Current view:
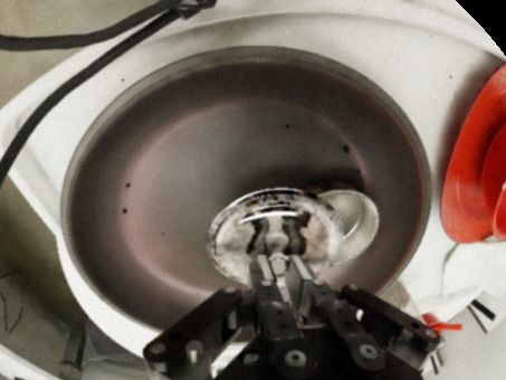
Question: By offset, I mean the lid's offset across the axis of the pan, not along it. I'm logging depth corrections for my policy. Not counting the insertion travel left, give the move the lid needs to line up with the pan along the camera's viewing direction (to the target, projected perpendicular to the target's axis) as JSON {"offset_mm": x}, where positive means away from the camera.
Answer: {"offset_mm": 28}
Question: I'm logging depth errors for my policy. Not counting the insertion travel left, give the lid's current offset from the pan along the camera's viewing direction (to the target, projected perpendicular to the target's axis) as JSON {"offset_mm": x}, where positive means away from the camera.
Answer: {"offset_mm": -28}
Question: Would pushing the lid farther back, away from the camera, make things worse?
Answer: No
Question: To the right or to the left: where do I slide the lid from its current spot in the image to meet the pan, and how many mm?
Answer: To the left, 16 mm
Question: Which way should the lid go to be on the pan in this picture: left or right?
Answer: left
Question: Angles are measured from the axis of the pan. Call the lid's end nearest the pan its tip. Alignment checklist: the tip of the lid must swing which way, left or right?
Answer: left
